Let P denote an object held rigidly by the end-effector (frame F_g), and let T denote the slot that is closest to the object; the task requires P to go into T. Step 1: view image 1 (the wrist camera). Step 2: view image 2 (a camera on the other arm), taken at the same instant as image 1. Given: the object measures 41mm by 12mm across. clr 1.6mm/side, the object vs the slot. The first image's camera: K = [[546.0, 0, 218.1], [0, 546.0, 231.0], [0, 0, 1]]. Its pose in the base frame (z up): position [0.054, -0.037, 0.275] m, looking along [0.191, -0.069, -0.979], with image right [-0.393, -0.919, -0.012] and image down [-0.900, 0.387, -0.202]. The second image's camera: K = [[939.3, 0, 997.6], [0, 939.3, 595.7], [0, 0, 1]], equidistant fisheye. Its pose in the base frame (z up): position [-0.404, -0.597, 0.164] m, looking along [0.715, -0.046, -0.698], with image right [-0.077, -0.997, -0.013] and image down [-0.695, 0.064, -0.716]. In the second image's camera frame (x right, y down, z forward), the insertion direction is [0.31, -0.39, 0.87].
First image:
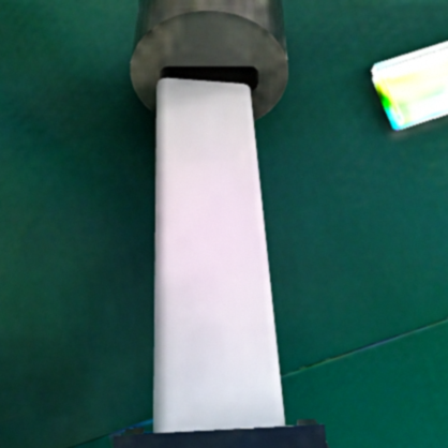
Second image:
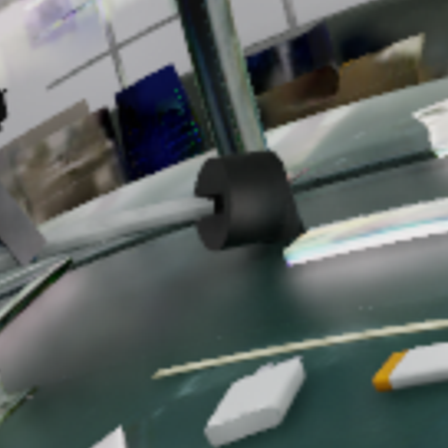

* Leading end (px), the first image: [203, 90]
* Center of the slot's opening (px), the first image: [209, 79]
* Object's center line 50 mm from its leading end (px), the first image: [208, 184]
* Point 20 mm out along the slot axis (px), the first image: [208, 112]
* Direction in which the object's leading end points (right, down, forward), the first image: [-0.05, -0.87, 0.49]
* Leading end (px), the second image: [201, 206]
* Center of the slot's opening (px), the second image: [211, 204]
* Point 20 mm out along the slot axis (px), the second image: [188, 209]
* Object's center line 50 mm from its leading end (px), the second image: [145, 219]
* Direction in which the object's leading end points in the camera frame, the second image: [0.26, -0.42, 0.87]
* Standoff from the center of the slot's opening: 7.5 mm
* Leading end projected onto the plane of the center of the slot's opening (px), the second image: [210, 204]
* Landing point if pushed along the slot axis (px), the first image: [204, 78]
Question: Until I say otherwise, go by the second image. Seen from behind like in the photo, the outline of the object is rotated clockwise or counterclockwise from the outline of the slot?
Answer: clockwise
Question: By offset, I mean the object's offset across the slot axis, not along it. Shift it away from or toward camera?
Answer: Toward
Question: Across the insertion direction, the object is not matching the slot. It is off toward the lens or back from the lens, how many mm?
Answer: Back from the lens, 2.4 mm.
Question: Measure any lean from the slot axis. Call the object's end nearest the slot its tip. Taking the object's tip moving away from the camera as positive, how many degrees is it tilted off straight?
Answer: 3°
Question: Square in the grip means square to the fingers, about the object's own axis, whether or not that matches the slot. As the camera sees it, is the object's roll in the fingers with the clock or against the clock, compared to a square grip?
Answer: with the clock
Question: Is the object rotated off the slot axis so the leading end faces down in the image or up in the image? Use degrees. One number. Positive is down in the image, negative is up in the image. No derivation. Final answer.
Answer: -1
